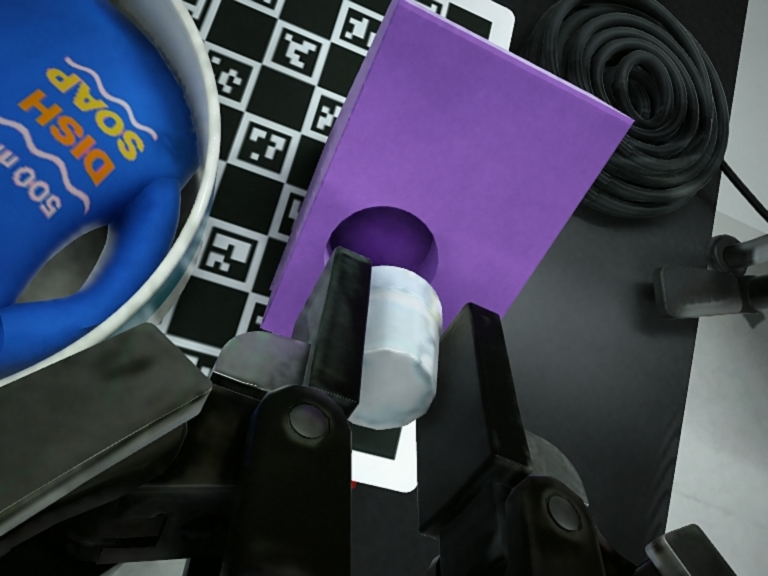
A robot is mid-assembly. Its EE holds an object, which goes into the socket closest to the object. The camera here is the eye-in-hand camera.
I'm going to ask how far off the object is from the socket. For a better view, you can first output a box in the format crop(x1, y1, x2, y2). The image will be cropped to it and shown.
crop(240, 170, 530, 460)
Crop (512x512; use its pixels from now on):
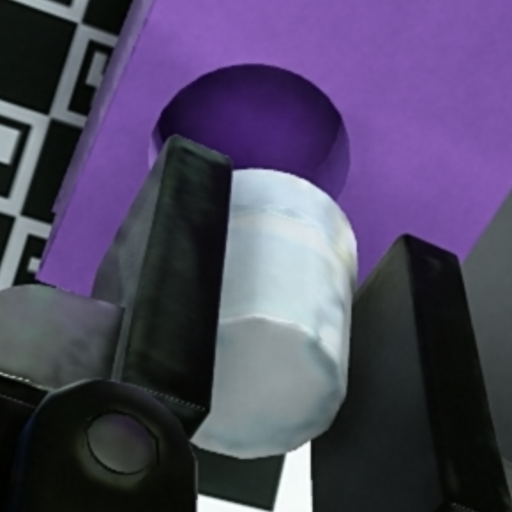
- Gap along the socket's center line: 19.0 mm
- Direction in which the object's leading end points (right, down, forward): [0.00, -0.51, 0.86]
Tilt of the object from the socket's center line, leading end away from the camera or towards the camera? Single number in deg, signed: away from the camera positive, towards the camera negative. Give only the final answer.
-1
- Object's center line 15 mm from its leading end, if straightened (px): x=254, y=333
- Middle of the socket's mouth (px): x=249, y=159
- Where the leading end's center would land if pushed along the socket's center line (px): x=251, y=182
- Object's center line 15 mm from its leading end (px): x=252, y=335
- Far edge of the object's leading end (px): x=254, y=340
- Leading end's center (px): x=252, y=257
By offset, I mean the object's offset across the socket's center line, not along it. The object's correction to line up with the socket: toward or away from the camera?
Toward
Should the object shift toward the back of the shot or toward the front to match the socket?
Toward the front
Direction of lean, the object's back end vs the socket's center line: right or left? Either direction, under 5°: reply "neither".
neither
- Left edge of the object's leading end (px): x=147, y=258
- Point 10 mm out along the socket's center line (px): x=250, y=195
